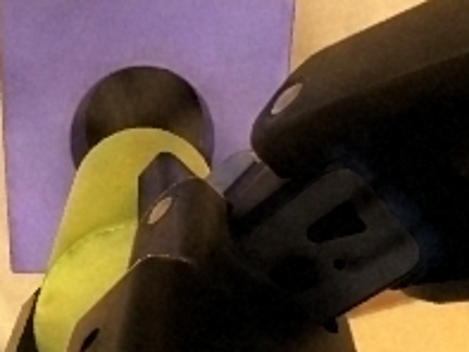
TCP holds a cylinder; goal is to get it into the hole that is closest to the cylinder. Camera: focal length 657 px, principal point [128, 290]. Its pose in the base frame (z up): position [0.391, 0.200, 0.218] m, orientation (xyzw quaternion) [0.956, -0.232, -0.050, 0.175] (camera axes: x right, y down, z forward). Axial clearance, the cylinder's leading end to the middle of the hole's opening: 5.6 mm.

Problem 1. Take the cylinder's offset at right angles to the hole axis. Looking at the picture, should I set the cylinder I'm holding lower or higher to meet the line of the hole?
higher

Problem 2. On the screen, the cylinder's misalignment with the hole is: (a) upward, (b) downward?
(b) downward

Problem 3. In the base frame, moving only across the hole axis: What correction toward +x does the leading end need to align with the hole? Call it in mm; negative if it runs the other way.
6.3

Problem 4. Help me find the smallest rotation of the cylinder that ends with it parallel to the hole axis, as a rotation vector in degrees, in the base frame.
[-3, 2, 0]

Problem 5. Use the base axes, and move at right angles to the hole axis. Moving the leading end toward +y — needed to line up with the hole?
yes

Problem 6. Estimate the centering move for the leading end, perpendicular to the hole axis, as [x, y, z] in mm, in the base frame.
[6.3, 12.7, 0.0]

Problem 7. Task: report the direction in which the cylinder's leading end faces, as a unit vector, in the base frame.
[0.03, 0.06, -1.00]

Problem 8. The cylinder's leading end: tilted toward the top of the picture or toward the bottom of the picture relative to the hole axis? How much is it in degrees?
up, 4°

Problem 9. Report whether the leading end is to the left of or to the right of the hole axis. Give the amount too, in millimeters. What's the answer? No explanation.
right, 0.3 mm
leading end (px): [143, 199]
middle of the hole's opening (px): [142, 142]
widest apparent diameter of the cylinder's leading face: 142 px
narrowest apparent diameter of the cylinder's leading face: 137 px
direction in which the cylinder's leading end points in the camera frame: [0.02, -0.42, 0.91]
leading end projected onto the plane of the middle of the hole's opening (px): [143, 194]
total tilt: 4°
